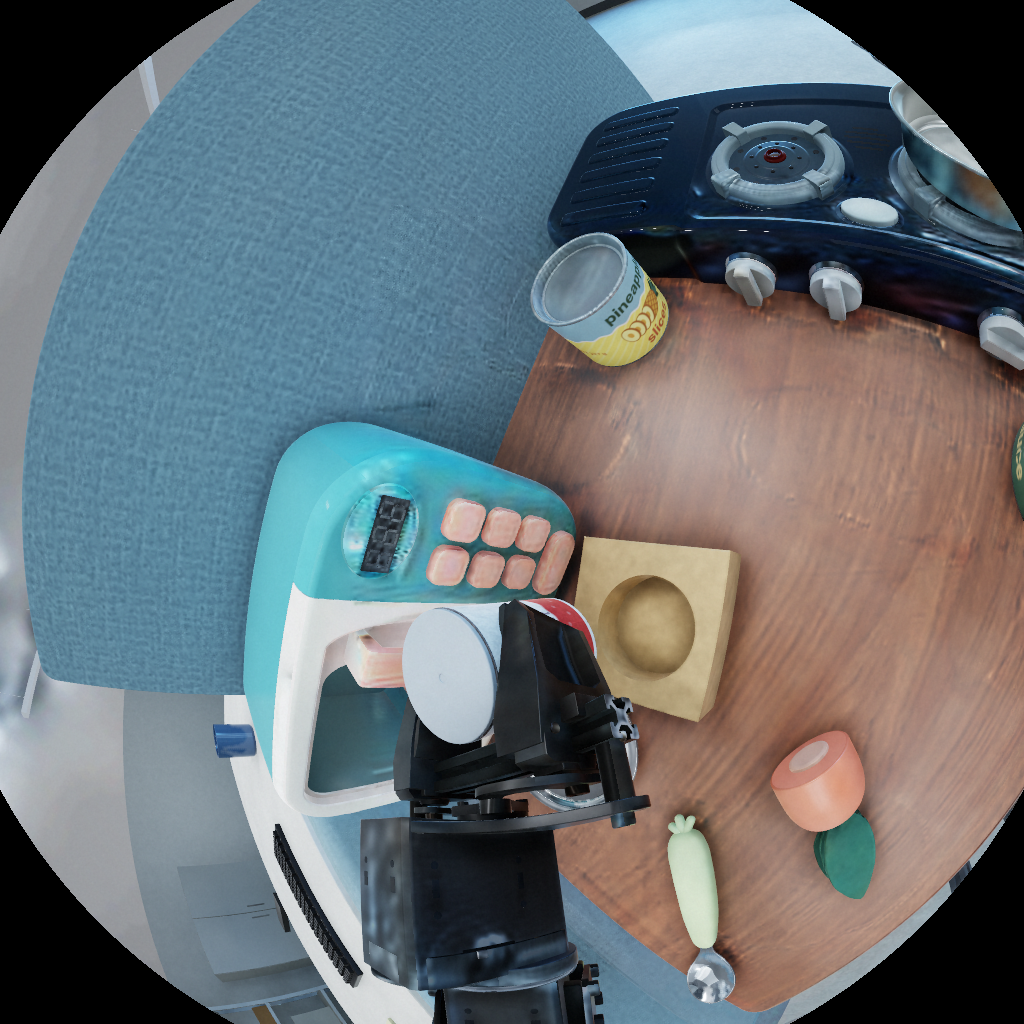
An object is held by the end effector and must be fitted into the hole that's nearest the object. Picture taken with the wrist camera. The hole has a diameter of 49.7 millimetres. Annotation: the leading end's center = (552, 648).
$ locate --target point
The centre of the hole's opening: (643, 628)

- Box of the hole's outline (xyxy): [598, 575, 694, 681]
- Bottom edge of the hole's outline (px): (653, 681)
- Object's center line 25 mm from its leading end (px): (513, 660)
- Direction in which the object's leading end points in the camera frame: [0.65, 0.10, 0.75]
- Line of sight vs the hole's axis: 25 deg
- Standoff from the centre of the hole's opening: 35.2 mm
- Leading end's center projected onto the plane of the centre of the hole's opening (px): (595, 641)

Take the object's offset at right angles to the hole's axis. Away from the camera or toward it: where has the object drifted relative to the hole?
Away from it

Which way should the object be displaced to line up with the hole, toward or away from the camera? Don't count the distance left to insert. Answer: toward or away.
toward

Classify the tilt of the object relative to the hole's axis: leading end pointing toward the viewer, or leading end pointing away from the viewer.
Away
